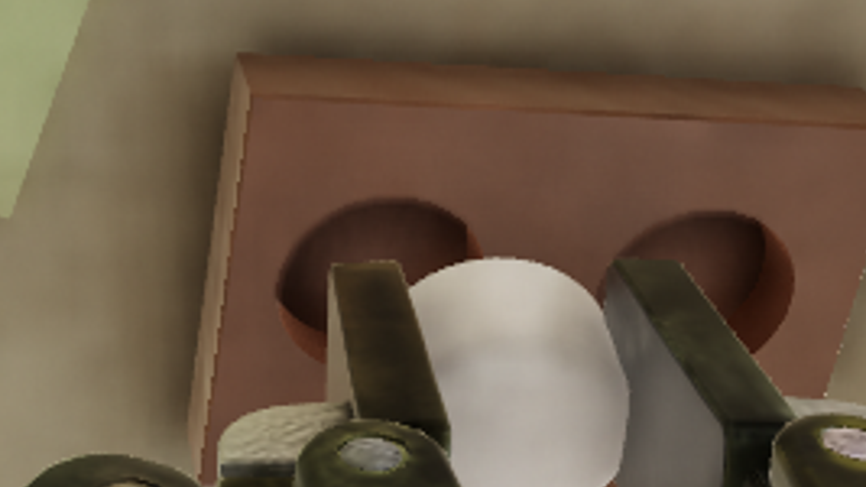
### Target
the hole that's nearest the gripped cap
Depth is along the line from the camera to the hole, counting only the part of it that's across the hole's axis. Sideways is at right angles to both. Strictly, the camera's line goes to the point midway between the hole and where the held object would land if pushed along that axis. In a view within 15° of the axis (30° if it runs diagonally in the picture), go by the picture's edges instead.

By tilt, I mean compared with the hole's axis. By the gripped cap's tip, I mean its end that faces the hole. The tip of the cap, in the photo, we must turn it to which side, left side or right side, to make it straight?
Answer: left
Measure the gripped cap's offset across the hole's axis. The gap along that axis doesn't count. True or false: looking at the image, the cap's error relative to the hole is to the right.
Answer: True
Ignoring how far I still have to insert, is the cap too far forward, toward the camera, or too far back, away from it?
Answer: It's too far forward.
